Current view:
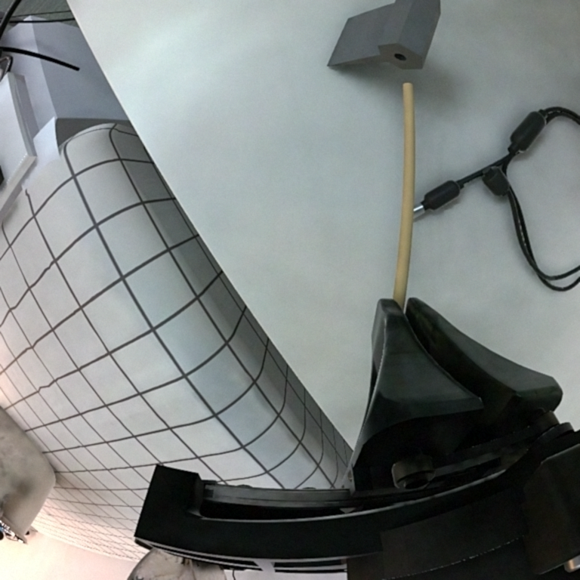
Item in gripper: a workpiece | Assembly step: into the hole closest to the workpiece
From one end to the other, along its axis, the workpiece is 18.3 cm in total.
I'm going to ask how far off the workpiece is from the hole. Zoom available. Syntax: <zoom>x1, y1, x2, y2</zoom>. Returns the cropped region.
<zoom>340, 10, 480, 150</zoom>
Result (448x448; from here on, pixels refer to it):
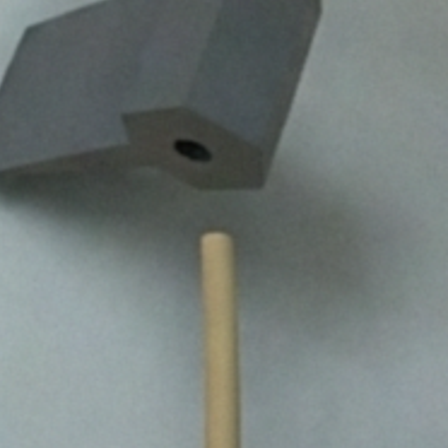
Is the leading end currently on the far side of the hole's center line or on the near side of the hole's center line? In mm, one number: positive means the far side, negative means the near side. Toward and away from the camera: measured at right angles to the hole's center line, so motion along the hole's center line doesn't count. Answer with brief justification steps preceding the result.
Leading end at (217, 240), hole at (192, 150)
Gap along the axis ≈ 9.2 mm
Pushed straight in, it lands at (235, 189)
Its miss has a component of 19.7 px to the far side
Scale that way ≈ 3.47 px/mm
Offset = 19.7 / 3.47 = 5.7 mm
Answer: 5.7
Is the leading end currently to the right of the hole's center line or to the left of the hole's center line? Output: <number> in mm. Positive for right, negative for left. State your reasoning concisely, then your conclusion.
Leading end at (217, 240), hole at (192, 150)
Gap along the axis ≈ 9.2 mm
Pushed straight in, it lands at (235, 189)
Its miss has a component of 53.5 px right
Scale that way ≈ 7.67 px/mm
Offset = 53.5 / 7.67 = 7.0 mm
Answer: 7.0
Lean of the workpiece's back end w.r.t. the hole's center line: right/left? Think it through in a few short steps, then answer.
Leading end at (217, 240)
20 mm back along its center line: (221, 372)
If it were straight, that would be at (171, 362)
The difference has a component of 50.3 px right
At about 7.83 px/mm, that's 50.3 / 7.83 = 6.4 mm
Its back end leans asin(6.4 / 20) = 19° that way, so its leading end points left
Answer: Right
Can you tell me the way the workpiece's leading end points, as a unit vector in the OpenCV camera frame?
[0.05, -0.97, -0.23]
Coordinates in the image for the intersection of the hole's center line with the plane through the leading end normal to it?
(173, 203)
